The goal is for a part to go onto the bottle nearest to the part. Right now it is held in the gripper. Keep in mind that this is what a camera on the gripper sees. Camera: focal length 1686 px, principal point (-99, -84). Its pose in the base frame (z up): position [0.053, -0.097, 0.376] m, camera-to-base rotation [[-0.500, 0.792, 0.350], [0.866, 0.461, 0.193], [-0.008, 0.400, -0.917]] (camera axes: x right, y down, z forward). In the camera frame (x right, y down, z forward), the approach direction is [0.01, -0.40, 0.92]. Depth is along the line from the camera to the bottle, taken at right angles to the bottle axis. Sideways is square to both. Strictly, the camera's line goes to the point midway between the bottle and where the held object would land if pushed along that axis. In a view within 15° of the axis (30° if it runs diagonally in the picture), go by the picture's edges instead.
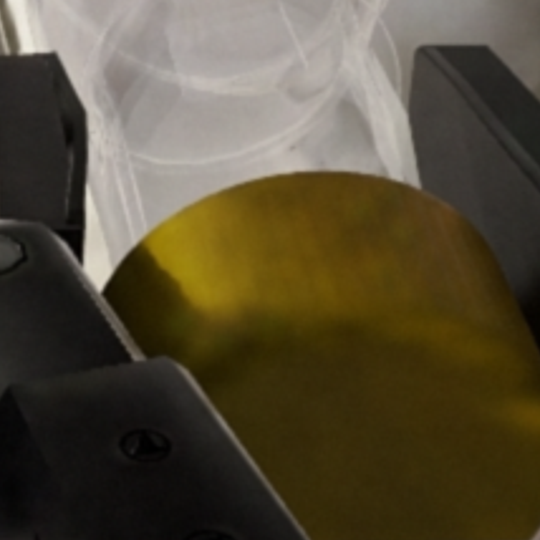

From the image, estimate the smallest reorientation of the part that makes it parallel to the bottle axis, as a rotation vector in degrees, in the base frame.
[4, -4, 0]
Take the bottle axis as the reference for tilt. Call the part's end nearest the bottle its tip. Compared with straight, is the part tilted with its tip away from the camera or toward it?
It's tilted with its tip toward the camera.
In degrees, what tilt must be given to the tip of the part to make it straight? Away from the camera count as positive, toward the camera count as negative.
+5.5°
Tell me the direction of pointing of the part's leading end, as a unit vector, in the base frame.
[-0.07, -0.07, -1.00]
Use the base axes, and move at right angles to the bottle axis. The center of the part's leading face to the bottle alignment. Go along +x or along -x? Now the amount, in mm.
-x, 1.2 mm
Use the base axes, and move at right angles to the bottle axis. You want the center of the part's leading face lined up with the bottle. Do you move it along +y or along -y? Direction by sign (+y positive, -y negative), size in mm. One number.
+1.3
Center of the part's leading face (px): (295, 334)
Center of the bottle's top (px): (272, 200)
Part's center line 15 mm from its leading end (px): (338, 473)
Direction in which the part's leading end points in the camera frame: [-0.01, -0.48, 0.87]
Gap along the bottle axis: 19.5 mm
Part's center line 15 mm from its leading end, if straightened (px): (336, 459)
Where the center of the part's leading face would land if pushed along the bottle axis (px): (252, 204)
